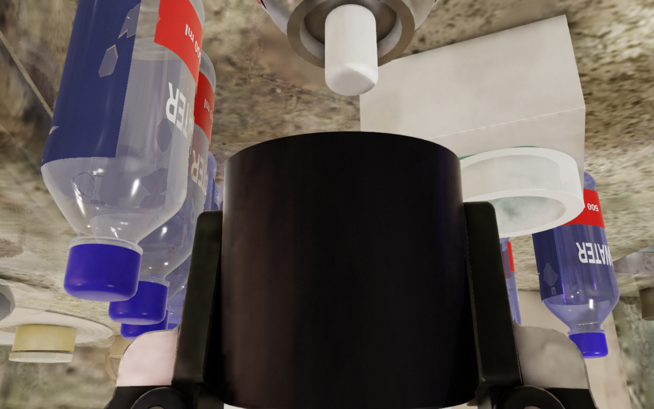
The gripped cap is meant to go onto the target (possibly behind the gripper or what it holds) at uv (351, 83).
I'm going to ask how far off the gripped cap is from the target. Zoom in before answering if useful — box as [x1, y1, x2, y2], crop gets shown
[130, 30, 490, 390]
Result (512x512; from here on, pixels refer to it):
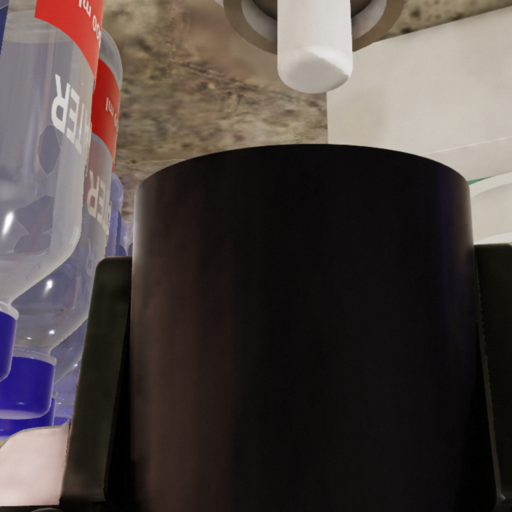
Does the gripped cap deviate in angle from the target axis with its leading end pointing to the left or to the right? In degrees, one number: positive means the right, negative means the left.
0
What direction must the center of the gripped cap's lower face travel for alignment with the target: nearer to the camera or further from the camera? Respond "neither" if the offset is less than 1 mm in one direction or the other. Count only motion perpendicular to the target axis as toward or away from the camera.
Nearer
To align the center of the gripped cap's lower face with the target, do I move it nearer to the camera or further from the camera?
Nearer
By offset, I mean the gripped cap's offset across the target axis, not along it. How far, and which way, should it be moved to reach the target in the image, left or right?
2.6 mm right
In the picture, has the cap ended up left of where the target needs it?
Yes
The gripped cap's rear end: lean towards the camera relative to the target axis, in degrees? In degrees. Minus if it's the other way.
-9
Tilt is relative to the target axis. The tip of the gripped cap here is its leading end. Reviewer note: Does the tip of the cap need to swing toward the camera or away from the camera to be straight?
The tip needs to swing 9° away from the camera.
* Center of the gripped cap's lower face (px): (301, 201)
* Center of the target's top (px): (315, 75)
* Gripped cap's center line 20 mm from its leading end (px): (303, 329)
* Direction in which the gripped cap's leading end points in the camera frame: [-0.01, -0.97, 0.23]
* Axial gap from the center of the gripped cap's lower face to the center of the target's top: 19.1 mm
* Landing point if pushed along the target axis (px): (299, 97)
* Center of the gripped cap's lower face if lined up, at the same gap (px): (317, 183)
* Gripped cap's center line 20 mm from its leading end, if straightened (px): (302, 325)
